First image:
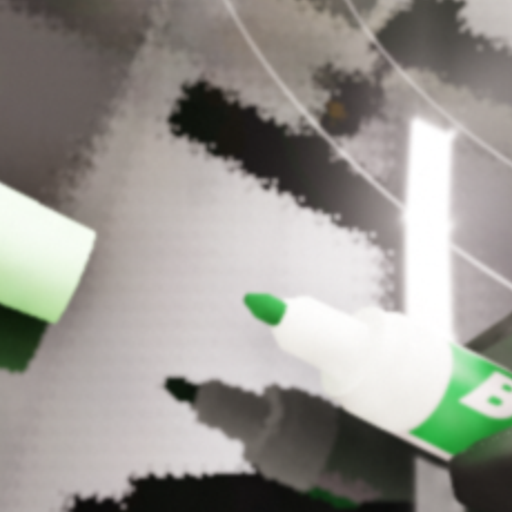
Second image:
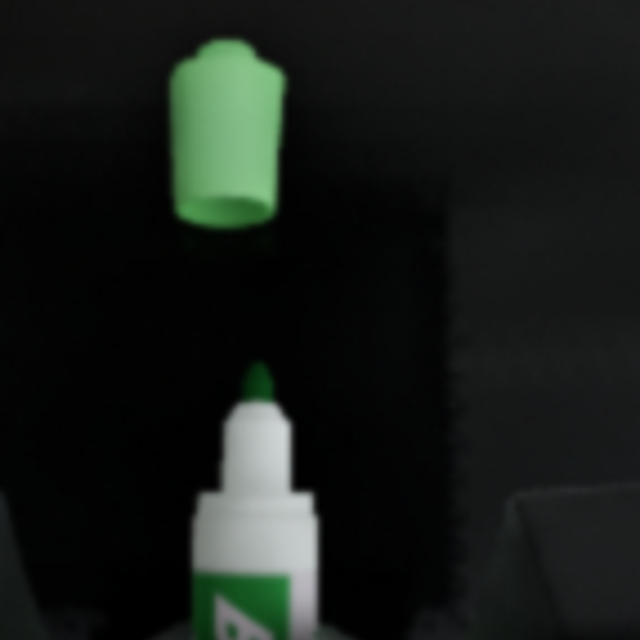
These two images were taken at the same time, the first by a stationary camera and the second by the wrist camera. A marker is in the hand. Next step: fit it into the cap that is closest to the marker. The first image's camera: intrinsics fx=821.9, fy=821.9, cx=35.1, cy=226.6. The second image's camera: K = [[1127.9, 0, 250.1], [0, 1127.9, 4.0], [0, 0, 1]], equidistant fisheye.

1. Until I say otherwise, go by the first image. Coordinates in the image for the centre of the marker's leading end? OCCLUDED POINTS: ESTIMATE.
[245, 297]

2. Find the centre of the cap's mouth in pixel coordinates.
[74, 277]

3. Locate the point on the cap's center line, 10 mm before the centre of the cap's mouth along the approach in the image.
[132, 303]

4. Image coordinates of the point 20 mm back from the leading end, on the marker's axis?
[356, 353]

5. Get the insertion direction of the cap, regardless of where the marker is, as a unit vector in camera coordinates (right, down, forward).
[-0.91, -0.41, -0.03]

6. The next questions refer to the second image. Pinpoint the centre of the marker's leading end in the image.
[258, 362]

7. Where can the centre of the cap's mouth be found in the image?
[224, 211]

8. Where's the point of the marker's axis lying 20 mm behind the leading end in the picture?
[256, 500]

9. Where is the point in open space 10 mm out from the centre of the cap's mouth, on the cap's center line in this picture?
[223, 272]

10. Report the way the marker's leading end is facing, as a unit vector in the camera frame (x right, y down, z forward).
[0.01, -0.90, 0.44]

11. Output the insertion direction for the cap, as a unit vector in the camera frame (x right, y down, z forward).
[0.01, -0.87, 0.49]

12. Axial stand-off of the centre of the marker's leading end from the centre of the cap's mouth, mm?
25 mm

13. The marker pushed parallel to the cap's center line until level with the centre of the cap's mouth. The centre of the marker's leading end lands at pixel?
[258, 198]

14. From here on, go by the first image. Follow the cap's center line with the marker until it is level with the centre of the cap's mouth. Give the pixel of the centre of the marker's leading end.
[96, 230]

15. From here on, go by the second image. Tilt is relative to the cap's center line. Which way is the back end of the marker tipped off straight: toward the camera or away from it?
The back end is tipped away from the camera.

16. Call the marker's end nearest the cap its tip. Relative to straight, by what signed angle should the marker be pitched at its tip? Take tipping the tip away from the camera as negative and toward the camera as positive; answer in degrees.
-3.7°

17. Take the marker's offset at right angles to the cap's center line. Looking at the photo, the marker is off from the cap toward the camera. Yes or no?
Yes

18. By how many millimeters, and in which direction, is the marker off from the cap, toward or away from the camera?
6 mm toward the camera

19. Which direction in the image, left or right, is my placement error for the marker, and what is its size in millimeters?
Right, 5 mm
